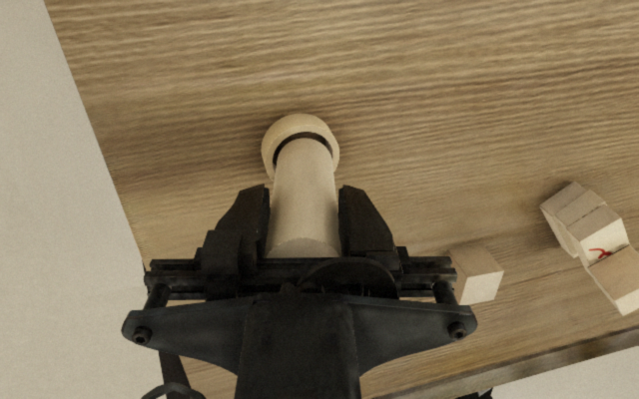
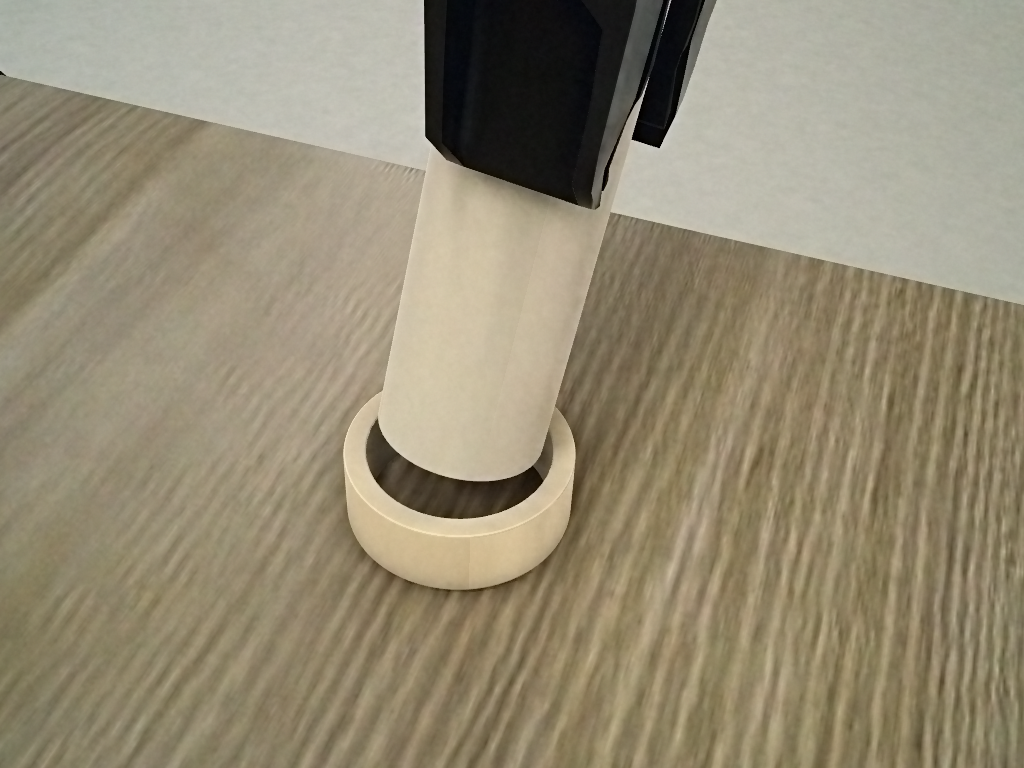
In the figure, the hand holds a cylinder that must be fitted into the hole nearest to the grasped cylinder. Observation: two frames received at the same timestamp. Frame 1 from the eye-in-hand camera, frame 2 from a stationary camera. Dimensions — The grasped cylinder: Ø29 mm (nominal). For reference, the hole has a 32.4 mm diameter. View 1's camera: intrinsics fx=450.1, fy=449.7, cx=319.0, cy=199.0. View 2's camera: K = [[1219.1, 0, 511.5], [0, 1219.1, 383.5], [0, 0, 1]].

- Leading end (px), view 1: (304, 163)
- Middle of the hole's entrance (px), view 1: (303, 159)
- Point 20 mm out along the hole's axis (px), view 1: (312, 179)
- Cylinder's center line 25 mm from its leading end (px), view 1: (304, 185)
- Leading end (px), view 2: (461, 429)
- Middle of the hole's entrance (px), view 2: (459, 446)
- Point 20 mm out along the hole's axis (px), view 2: (460, 362)
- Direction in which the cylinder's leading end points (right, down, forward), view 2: [-0.22, 0.82, 0.53]
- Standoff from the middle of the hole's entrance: 4.3 mm
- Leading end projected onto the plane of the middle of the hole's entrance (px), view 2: (460, 446)
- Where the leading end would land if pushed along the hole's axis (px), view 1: (302, 159)
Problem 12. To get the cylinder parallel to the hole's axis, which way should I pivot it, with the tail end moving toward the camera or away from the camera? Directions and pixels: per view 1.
Away
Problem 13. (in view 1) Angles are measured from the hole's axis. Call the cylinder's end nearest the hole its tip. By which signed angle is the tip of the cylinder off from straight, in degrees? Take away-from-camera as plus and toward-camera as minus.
+10°
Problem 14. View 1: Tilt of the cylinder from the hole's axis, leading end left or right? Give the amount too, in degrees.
10° right
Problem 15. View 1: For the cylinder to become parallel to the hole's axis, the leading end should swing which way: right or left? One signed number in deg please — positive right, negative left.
-10
